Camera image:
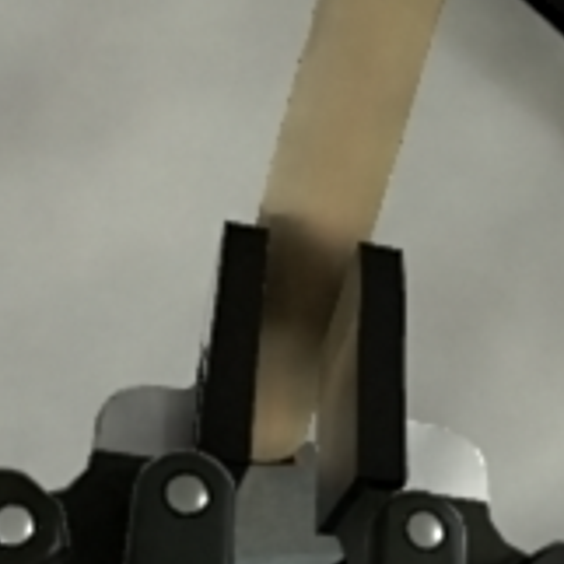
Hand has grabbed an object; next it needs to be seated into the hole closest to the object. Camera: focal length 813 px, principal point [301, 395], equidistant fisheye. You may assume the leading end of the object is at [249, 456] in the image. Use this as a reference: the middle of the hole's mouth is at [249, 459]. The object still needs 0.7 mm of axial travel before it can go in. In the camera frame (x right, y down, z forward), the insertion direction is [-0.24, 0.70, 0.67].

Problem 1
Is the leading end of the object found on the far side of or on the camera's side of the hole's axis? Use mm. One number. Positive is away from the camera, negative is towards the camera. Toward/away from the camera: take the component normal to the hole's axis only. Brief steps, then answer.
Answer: Leading end at [249, 456], hole at [249, 459]
Gap along the axis ≈ 0.7 mm
Pushed straight in, it lands at [249, 458]
Its miss has a component of 0.6 px away from the camera
Scale that way ≈ 3.86 px/mm
Offset = 0.6 / 3.86 = 0.2 mm
Final answer: +0.2
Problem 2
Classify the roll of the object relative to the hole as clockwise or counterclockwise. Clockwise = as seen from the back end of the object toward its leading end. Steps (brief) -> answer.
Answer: Across its leading end, its midline runs from [224, 449] to [274, 462]
Matched to the hole, that would run from [224, 456] to [274, 456]
So it's rolled about 20° clockwise
Final answer: Clockwise
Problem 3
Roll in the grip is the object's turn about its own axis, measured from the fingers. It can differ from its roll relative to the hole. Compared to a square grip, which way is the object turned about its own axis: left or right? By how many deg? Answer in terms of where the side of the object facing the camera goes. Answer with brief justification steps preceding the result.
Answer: Across its leading end, its midline runs from [224, 449] to [274, 462]
Square in the fingers, that would run from [224, 452] to [275, 460]
So it's rolled about 9° left
Final answer: Left, 9°
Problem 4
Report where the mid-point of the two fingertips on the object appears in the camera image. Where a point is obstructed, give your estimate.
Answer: [300, 281]
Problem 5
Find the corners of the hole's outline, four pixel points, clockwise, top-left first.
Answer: [200, 453], [293, 454], [296, 464], [202, 464]
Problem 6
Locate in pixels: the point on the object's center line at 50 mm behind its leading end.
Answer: [311, 239]
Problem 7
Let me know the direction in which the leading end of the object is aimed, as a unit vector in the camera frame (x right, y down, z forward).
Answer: [-0.23, 0.69, 0.68]
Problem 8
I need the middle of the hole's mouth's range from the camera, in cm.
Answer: 15.5 cm
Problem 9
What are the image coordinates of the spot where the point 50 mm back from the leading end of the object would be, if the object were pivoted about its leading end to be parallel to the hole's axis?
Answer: [316, 238]
